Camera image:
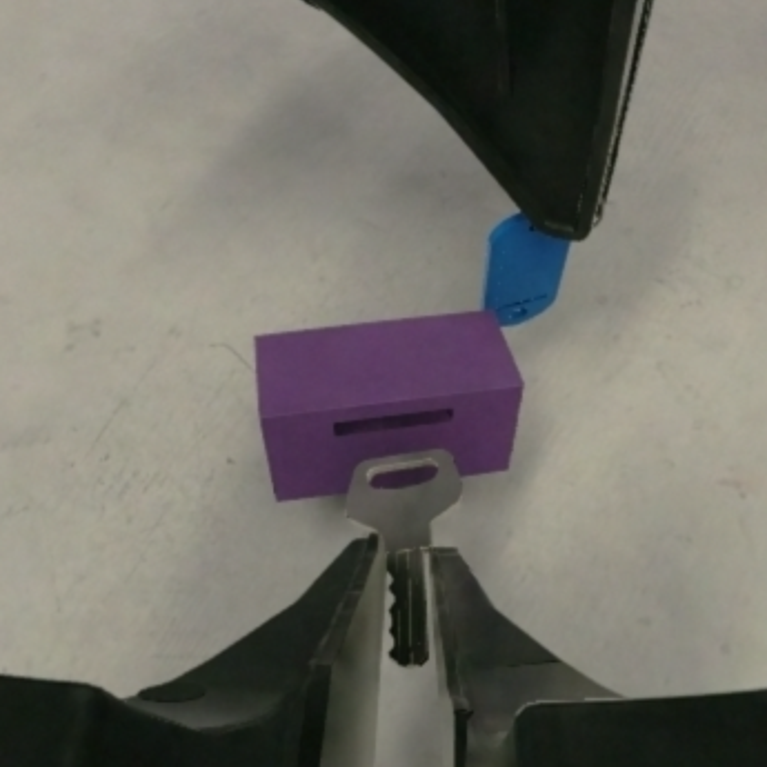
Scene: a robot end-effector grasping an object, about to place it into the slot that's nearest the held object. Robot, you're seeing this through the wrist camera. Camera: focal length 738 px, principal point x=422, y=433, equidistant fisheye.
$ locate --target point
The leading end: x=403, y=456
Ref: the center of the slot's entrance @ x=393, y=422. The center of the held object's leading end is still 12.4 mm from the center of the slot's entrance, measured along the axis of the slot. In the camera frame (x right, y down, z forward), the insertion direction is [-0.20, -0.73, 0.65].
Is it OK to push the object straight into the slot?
Not yet. Swing the object's rear end 9.2 degrees right and 2.2 degrees to the far side, pivoting on its leading end. Roll it 12.8 degrees clockwise, as seen from its rear end. Shift the object 2 mm to the far side. Then push it straight in.
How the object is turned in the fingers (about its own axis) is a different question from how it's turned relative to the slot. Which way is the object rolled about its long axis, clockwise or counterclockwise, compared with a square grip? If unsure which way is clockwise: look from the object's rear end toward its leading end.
Counterclockwise
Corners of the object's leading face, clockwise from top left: x=356, y=460, x=448, y=446, x=449, y=452, x=359, y=466
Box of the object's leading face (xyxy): [356, 446, 449, 466]
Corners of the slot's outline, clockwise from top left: x=333, y=423, x=453, y=407, x=452, y=421, x=334, y=436
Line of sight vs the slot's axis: 47.9 degrees
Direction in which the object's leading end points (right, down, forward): [-0.03, -0.74, 0.68]
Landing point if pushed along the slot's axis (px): x=393, y=416
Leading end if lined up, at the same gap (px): x=403, y=462
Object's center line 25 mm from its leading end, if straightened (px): x=425, y=550
